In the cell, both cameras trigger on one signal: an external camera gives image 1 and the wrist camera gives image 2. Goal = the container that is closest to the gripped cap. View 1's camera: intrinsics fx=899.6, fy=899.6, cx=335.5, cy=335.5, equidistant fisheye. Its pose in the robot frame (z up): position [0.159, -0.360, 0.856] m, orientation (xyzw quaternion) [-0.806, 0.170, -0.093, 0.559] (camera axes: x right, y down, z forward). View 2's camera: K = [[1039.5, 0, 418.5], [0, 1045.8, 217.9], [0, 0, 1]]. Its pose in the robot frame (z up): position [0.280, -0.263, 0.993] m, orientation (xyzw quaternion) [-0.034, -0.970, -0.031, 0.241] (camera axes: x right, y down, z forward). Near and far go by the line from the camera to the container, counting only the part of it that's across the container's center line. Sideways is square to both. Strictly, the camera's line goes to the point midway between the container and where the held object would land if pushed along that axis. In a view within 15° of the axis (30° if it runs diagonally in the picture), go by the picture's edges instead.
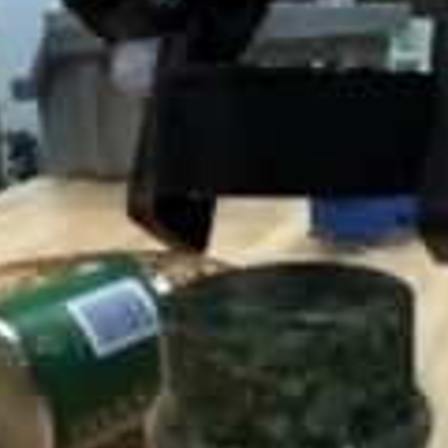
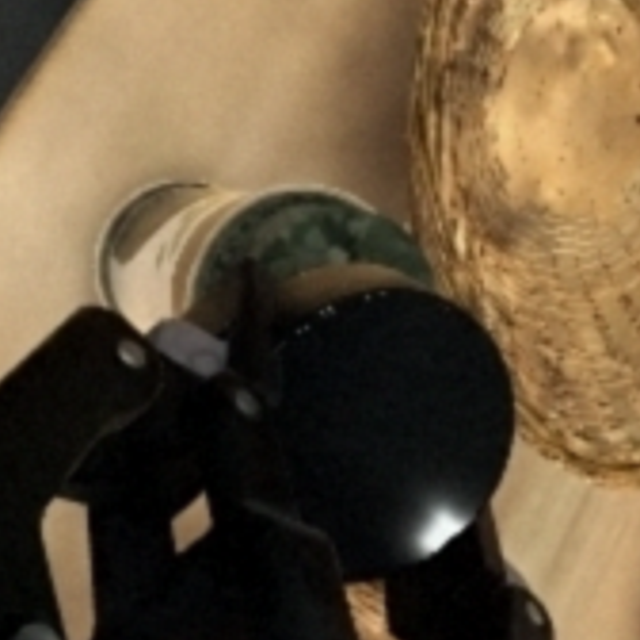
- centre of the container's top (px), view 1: x=285, y=297
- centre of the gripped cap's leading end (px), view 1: x=298, y=188
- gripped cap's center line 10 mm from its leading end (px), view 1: x=298, y=130
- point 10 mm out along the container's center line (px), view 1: x=281, y=237
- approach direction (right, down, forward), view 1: [0.04, 0.93, 0.36]
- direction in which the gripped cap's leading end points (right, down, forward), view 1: [-0.01, 0.98, 0.22]
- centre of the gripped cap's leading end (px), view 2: x=343, y=400
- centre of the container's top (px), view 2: x=344, y=315
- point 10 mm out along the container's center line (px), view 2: x=366, y=322
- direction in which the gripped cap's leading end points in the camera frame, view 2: [-0.38, -0.17, 0.91]
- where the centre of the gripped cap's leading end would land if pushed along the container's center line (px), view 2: x=311, y=385
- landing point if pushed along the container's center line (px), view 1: x=302, y=271

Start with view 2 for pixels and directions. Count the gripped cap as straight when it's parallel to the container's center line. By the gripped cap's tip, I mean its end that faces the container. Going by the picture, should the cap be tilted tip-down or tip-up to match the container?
tip-down

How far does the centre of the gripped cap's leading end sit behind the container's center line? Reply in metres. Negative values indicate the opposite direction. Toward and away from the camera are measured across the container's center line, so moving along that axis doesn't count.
-0.0010

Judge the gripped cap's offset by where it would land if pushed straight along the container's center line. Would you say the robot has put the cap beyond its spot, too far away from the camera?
No

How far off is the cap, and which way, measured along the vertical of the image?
14.4 mm toward the bottom

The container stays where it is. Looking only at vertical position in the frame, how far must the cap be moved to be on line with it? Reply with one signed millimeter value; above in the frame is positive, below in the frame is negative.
+14.4 mm

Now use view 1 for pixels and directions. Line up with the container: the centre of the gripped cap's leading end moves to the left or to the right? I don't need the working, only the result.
left

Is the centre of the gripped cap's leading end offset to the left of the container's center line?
no
